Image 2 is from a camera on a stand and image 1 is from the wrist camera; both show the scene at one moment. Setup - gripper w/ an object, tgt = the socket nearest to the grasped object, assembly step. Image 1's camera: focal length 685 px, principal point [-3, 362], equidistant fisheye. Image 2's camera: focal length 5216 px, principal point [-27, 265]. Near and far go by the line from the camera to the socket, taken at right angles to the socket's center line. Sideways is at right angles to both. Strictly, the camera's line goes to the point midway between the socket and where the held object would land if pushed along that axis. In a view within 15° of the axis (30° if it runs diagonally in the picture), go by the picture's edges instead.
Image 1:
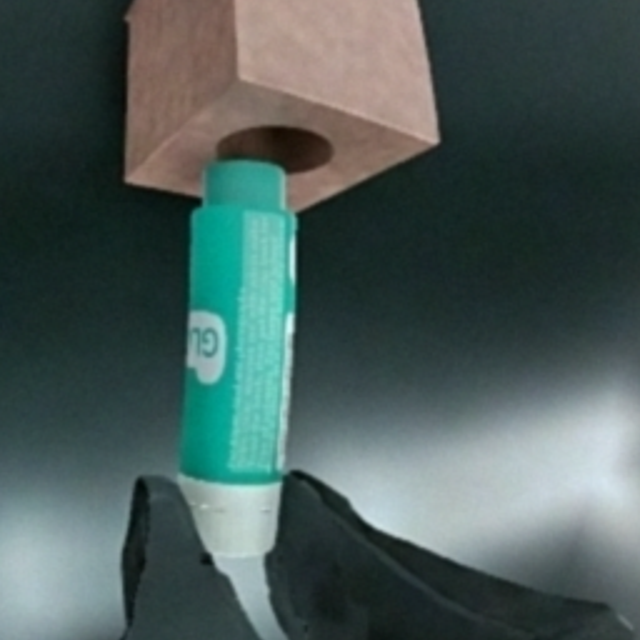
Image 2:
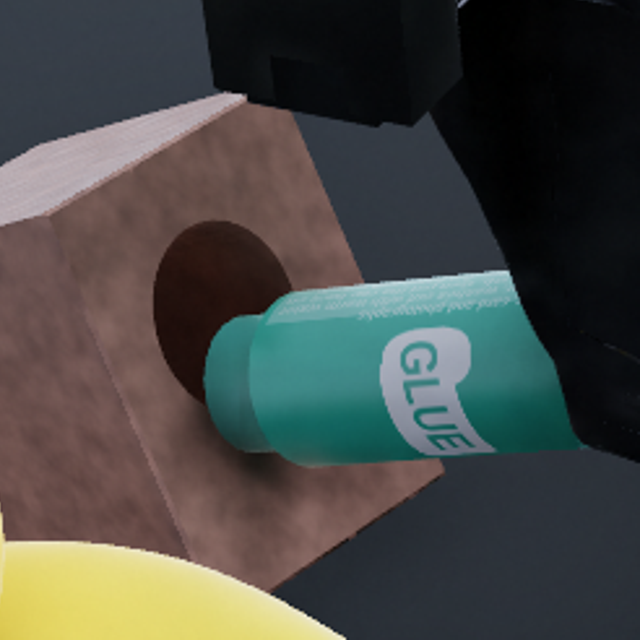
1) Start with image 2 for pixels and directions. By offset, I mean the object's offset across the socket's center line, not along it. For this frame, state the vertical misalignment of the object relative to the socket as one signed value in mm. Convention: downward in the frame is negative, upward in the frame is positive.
-7.7 mm

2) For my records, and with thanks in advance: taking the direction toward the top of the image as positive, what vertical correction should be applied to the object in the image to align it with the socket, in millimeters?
+7.7 mm

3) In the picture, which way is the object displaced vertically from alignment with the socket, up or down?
Down

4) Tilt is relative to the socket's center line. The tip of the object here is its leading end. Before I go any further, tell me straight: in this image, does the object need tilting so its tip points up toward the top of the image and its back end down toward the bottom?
No

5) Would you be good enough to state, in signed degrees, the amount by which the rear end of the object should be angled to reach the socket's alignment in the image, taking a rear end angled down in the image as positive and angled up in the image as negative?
-6°

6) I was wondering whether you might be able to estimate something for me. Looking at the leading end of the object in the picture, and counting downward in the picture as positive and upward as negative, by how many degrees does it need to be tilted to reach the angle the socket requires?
+6°

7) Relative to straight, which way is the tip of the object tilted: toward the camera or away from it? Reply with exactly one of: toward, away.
toward
